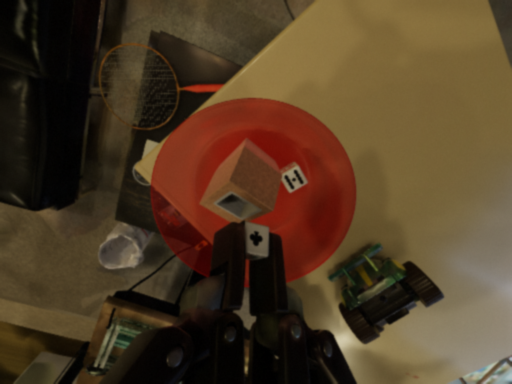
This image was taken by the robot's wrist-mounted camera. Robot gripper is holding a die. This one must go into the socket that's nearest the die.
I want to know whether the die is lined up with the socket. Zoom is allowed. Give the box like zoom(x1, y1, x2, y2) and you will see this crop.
zoom(190, 160, 320, 290)
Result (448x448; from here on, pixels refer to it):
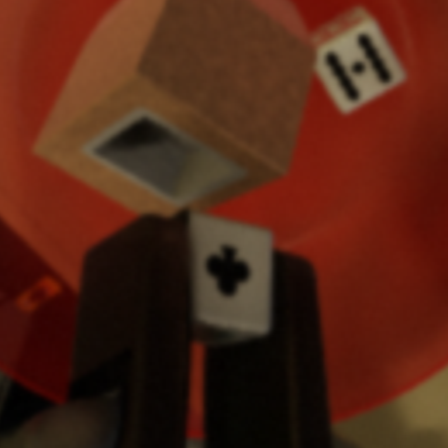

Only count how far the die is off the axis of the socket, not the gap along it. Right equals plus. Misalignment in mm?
10.0 mm

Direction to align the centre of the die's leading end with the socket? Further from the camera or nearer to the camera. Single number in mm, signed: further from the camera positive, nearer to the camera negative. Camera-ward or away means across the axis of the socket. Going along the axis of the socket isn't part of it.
-2.3

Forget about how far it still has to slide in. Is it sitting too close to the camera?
No

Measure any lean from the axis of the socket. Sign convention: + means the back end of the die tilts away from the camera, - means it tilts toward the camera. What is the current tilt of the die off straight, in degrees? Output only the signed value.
+8

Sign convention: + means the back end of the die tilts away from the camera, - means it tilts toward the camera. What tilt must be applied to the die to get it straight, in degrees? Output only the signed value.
-8

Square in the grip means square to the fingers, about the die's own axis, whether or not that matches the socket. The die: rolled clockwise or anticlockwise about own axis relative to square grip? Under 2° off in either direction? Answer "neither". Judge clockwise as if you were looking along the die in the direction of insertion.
anticlockwise

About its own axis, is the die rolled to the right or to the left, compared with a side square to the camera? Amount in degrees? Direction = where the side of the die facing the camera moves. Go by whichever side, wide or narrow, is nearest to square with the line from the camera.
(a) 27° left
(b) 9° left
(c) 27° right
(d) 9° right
c

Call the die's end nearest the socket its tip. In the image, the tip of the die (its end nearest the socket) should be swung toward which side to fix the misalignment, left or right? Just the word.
right

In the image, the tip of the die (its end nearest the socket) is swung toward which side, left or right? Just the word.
left

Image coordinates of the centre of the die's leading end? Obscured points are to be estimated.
(204, 229)

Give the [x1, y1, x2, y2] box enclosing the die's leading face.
[137, 203, 276, 250]

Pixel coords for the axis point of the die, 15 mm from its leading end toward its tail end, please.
(196, 327)

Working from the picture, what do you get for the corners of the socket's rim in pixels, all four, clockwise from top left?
(91, 151), (147, 113), (235, 171), (173, 201)

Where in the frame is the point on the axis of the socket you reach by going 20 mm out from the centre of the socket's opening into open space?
(119, 274)

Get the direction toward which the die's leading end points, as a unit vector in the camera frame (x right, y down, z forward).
[0.07, -0.89, 0.45]

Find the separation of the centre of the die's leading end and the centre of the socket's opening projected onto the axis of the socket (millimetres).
7.8 mm
